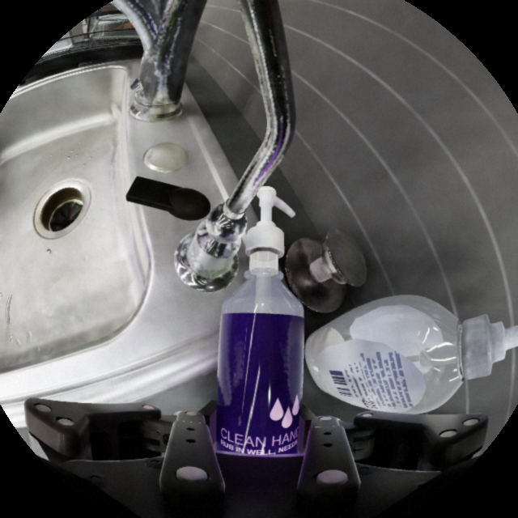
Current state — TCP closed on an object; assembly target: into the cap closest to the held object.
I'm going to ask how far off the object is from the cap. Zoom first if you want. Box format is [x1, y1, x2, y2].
[200, 230, 340, 370]
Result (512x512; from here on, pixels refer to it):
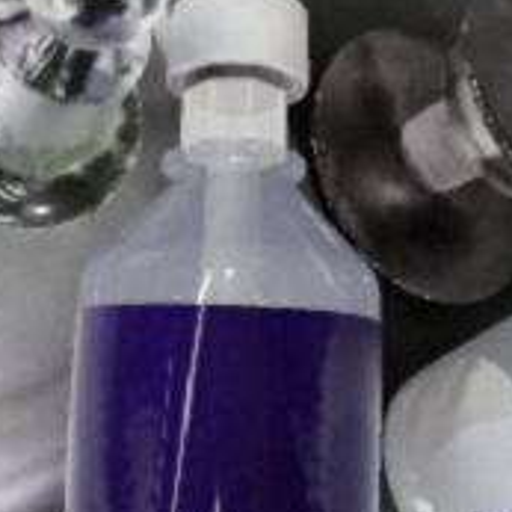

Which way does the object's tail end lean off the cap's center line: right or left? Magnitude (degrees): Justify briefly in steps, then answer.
Leading end at (235, 99)
50 mm back along its center line: (225, 396)
If it were straight, that would be at (221, 396)
The difference has a component of 3.2 px right
At about 6.44 px/mm, that's 3.2 / 6.44 = 0.5 mm
Its tail end leans asin(0.5 / 50) = 1° that way, so its leading end points left
Final answer: 1° right

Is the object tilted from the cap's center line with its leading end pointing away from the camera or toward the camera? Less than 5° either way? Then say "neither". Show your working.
If it were straight, the object would be seen about 68° from end-on
It's seen about 67° from end-on
Its tail end leans 68 - 67 = 1° toward the camera, so its leading end points away from the camera
Final answer: neither

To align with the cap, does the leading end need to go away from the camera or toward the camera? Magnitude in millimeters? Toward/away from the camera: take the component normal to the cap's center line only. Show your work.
Leading end at (235, 99), cap at (237, 88)
Gap along the axis ≈ 1.2 mm
Pushed straight in, it lands at (236, 93)
Its miss has a component of 5.1 px away from the camera
Scale that way ≈ 2.29 px/mm
Offset = 5.1 / 2.29 = 2.2 mm
Final answer: 2.2 mm toward
